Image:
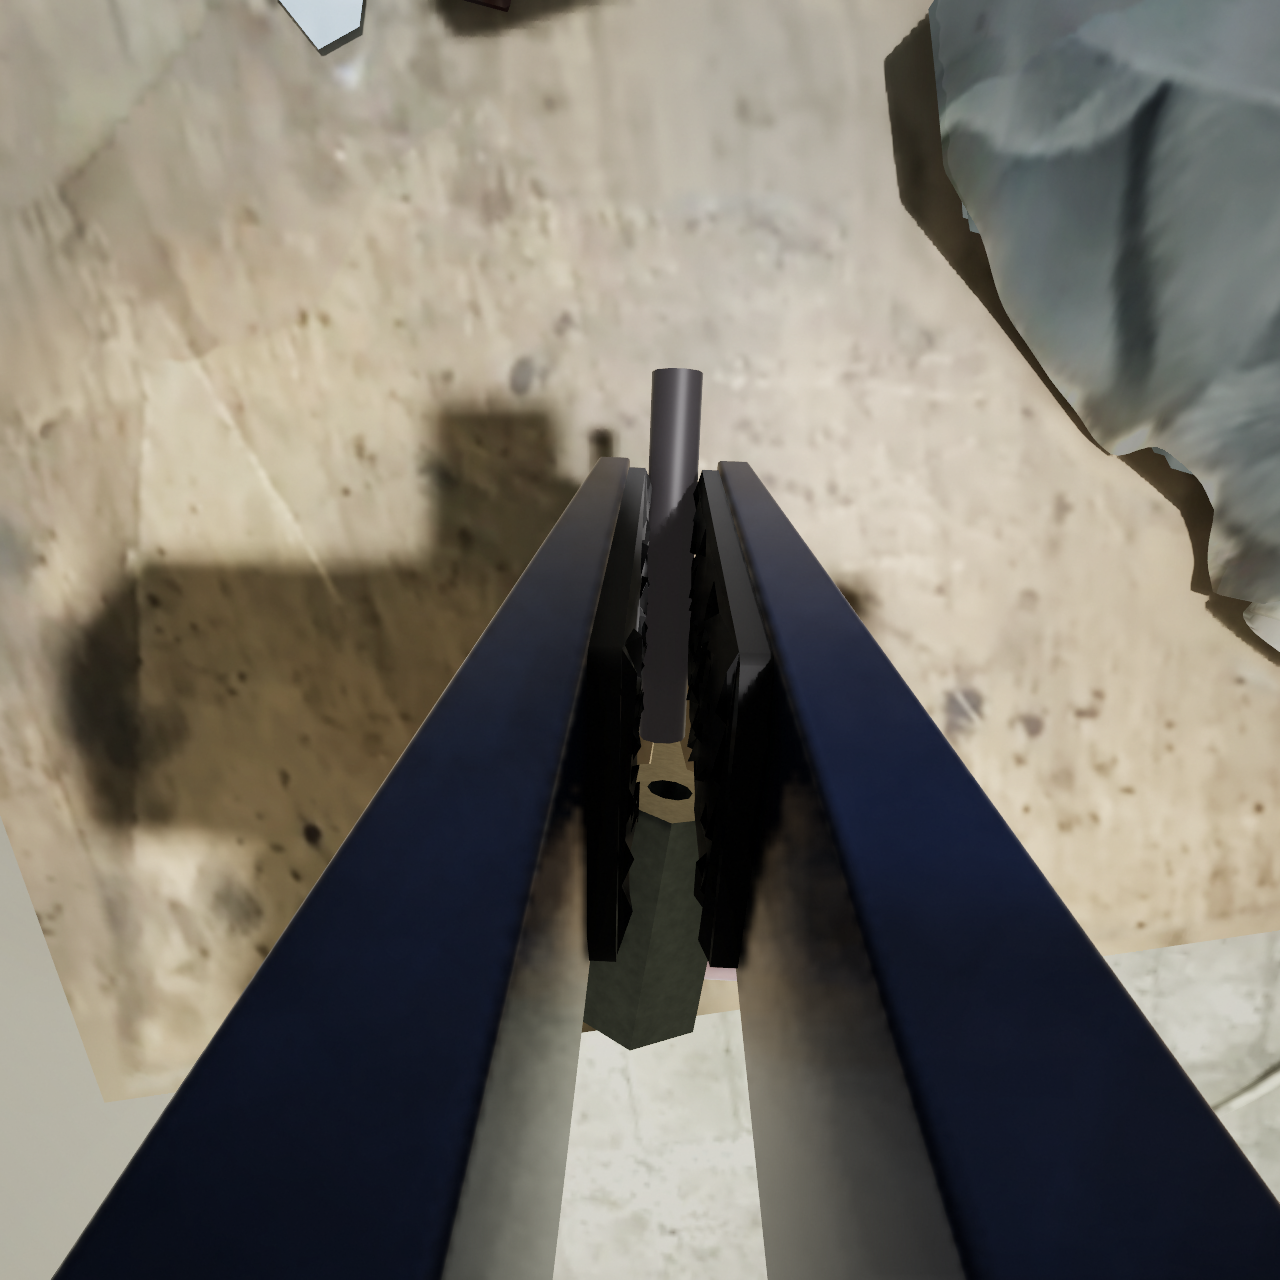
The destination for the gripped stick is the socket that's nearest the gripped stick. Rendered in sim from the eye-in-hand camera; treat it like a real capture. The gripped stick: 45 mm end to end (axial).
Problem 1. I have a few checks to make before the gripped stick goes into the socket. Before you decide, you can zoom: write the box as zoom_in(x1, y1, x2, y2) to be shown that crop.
zoom_in(370, 460, 870, 960)
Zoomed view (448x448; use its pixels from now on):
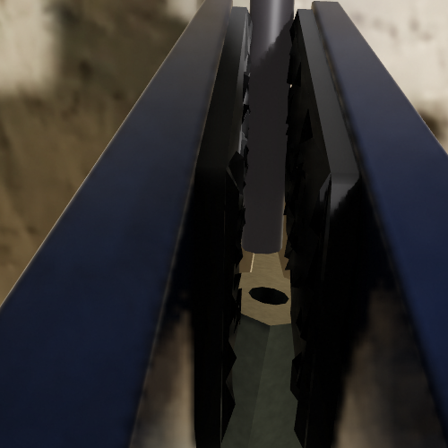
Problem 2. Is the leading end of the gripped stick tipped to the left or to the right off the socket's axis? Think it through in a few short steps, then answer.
Leading end at (261, 247)
30 mm back along its center line: (270, 37)
If it were straight, that would be at (298, 40)
The difference has a component of 27.5 px to the left
At about 7.35 px/mm, that's 27.5 / 7.35 = 3.7 mm
Its tail end leans asin(3.7 / 30) = 7° that way, so its leading end points to the right
=> Right
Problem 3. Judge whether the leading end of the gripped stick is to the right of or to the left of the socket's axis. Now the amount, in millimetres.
2.4 mm left
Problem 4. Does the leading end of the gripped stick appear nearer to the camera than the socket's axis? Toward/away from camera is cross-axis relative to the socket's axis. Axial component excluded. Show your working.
Leading end at (261, 247), socket at (268, 295)
Gap along the axis ≈ 10.6 mm
Pushed straight in, it lands at (249, 313)
Its miss has a component of 21.1 px nearer to the camera
Scale that way ≈ 2.71 px/mm
Offset = 21.1 / 2.71 = 7.8 mm
=> Yes
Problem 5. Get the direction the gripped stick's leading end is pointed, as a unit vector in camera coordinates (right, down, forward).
[-0.03, 0.98, 0.21]
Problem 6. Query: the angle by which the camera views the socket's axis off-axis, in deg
67
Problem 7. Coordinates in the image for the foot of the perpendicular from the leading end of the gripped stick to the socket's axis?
(280, 233)
